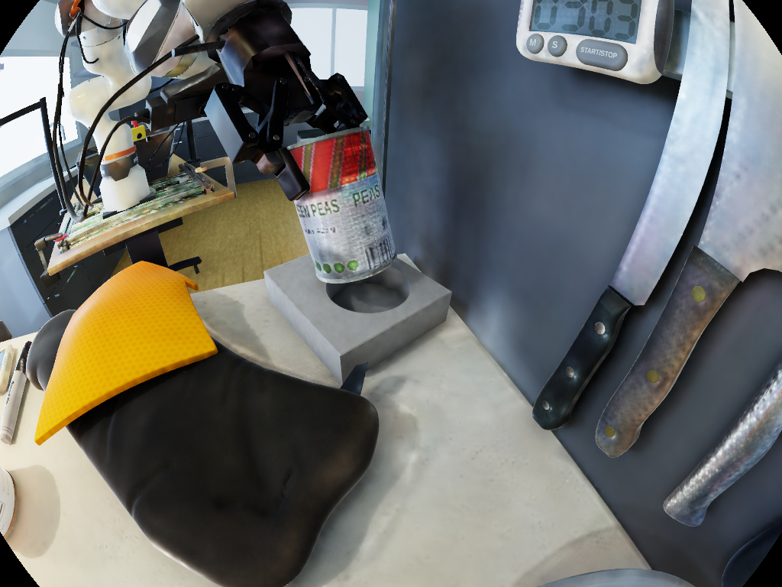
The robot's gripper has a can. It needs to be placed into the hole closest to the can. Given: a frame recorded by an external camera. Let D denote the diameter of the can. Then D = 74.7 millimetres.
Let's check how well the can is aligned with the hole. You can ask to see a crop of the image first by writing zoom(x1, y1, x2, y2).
zoom(180, 70, 470, 360)
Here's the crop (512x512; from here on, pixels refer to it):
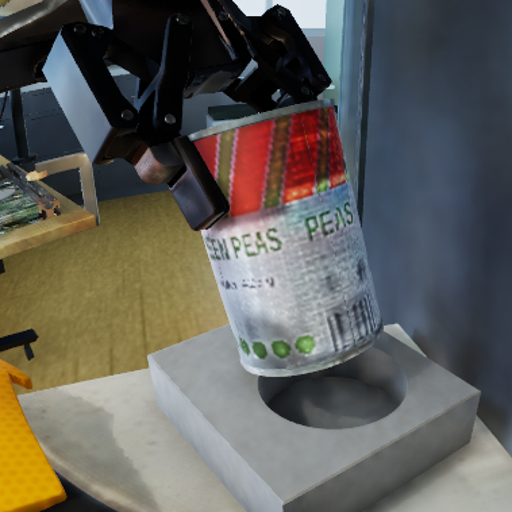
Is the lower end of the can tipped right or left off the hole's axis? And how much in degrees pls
14° right
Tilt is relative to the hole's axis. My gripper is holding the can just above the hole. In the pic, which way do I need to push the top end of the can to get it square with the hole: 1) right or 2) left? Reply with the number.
1
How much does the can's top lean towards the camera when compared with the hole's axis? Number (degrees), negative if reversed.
-9
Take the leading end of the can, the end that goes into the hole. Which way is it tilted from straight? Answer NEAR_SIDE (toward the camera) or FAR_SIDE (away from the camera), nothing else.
NEAR_SIDE
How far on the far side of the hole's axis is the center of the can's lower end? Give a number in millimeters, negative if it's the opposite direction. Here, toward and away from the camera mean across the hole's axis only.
12.6
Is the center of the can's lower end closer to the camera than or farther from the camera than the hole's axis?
Farther
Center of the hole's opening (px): [332, 379]
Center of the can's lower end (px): [311, 340]
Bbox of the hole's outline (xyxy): [257, 340, 407, 429]
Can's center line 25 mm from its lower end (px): [299, 294]
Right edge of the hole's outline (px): [407, 379]
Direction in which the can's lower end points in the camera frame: [0.20, 0.85, 0.48]
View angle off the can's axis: 68°
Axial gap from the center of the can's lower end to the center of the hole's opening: 15.5 mm
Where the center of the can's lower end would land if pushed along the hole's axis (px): [311, 365]
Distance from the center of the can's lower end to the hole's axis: 16.5 mm
